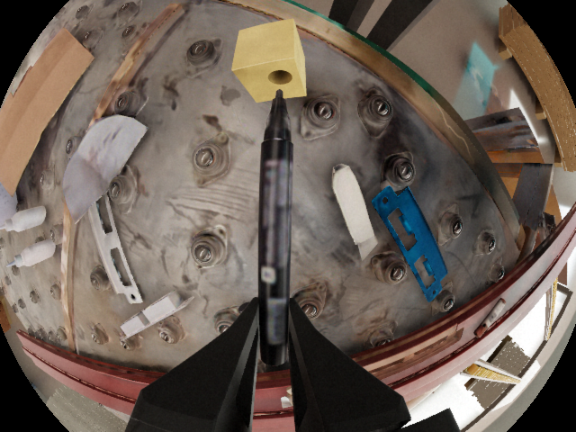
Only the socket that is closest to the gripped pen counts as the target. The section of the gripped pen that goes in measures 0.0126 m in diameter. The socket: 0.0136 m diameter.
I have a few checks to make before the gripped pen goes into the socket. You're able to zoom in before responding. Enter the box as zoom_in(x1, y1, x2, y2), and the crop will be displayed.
zoom_in(200, 30, 360, 190)
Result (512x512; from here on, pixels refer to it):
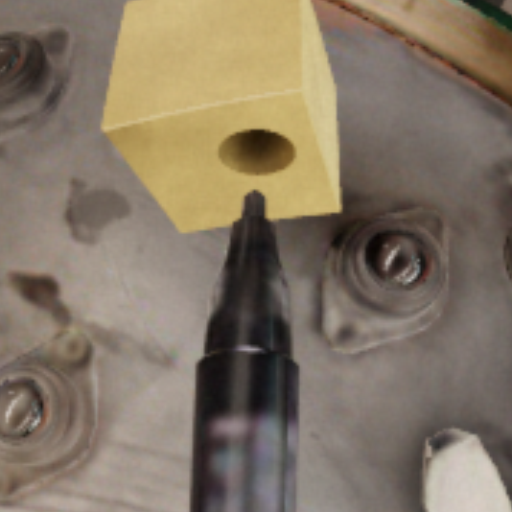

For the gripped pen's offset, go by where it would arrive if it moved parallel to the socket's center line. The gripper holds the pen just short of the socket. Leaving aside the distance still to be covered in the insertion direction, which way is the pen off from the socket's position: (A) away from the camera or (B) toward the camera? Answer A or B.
B

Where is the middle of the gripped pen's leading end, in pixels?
[255, 191]

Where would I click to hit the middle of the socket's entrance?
[256, 153]

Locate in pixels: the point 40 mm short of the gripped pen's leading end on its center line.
[245, 430]

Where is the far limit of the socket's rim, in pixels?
[256, 175]

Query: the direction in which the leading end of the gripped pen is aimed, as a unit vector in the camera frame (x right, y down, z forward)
[0.02, -1.00, -0.02]

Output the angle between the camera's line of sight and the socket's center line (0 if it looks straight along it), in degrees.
51 degrees

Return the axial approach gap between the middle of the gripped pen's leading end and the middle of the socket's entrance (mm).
14 mm

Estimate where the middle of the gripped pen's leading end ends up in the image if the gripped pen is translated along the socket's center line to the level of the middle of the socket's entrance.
[256, 127]
